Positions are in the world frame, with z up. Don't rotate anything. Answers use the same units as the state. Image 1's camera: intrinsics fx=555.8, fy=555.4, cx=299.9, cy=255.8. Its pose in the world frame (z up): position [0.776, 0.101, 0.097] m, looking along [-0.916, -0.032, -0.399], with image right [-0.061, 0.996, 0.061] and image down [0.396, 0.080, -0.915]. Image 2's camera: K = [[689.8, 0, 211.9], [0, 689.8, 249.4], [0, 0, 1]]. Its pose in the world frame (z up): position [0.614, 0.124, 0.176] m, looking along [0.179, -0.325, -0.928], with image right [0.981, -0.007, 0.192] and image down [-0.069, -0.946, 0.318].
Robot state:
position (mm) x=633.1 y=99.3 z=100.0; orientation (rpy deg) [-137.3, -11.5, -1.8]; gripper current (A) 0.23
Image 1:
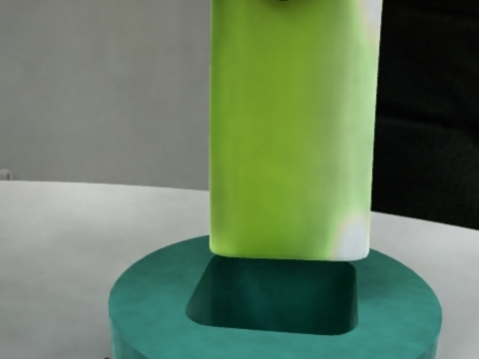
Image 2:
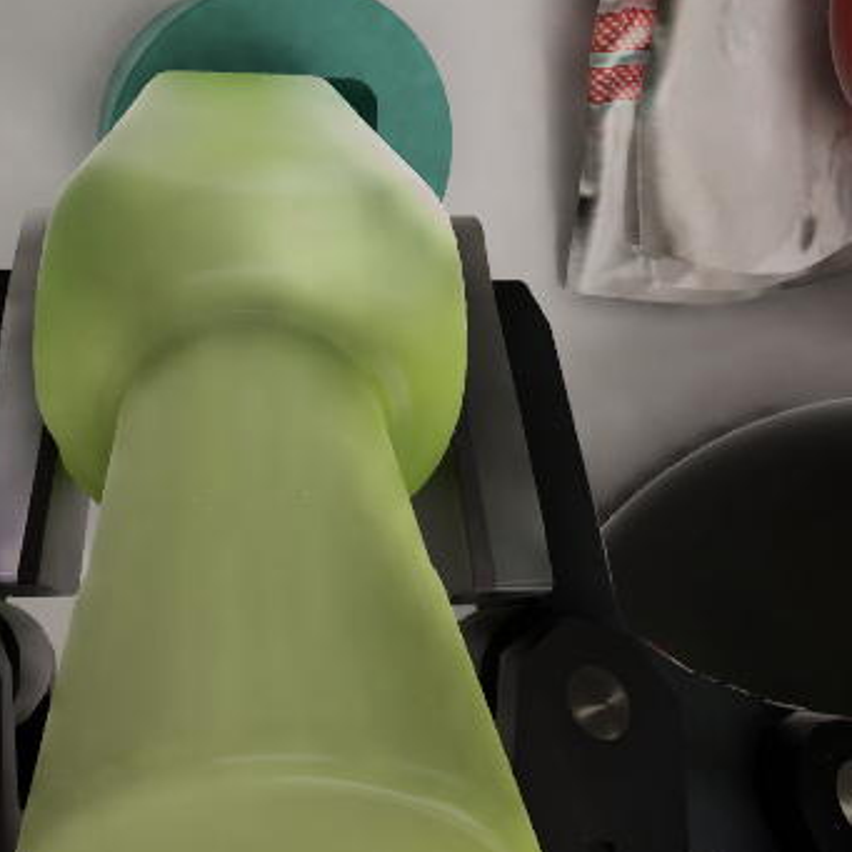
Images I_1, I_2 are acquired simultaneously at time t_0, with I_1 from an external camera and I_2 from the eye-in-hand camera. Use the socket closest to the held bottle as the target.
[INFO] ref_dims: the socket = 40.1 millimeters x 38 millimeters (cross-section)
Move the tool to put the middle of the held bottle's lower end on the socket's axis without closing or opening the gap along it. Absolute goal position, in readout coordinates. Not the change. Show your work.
Now at x=633.1 y=99.3 z=100.0
Move by x=12.1 y=-2.6 z=0.0
x: 633.1 + 12.1 = 645.2
y: 99.3 - 2.6 = 96.7
z: 100.0 + 0.0 = 100.0
So: x=645.2 y=96.7 z=100.0
